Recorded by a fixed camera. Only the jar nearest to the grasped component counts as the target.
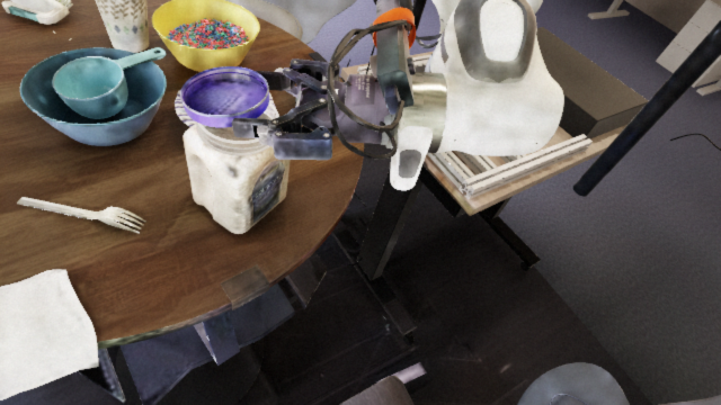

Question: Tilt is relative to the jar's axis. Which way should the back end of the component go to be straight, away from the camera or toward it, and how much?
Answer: Toward the camera, 2.5 degrees.
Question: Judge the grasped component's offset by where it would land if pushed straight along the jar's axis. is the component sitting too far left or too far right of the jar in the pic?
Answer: too far left
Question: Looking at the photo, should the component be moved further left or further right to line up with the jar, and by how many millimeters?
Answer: Further right, 11.4 mm
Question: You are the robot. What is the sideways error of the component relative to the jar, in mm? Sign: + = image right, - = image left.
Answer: -11.4 mm
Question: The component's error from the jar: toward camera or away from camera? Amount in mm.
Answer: Away from camera, 3.7 mm.
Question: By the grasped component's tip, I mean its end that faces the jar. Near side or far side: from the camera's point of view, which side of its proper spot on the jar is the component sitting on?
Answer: Far side
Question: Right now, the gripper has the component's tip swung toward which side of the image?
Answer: Right
